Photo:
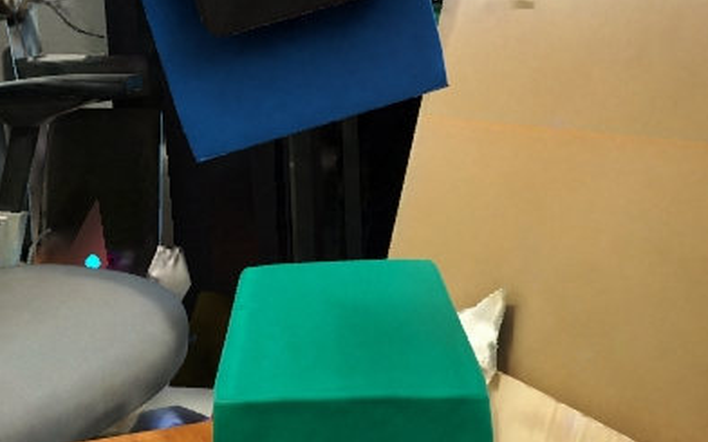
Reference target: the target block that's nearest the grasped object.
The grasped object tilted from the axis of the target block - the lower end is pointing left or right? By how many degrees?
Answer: right, 13.6°

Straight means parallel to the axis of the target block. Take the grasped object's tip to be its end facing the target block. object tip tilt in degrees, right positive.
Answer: 13.6

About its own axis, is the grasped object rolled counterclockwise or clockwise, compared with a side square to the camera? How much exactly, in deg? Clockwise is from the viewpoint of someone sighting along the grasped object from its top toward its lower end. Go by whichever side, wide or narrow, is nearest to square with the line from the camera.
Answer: clockwise, 1.4°

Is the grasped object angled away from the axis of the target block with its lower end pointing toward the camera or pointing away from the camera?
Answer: away

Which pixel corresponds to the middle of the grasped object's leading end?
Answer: (316, 102)

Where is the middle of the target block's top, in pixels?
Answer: (341, 314)

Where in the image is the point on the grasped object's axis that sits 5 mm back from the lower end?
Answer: (305, 63)

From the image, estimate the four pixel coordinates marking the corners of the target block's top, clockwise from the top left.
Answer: (240, 263), (435, 256), (498, 392), (206, 397)

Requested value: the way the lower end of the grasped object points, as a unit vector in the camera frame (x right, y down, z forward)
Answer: [0.32, 0.91, 0.25]

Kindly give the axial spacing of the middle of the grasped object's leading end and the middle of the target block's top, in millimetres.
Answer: 27 mm

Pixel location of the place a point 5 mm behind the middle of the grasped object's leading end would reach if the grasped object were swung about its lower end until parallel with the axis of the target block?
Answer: (315, 60)

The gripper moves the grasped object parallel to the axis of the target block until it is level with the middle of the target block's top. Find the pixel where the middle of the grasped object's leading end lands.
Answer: (324, 315)
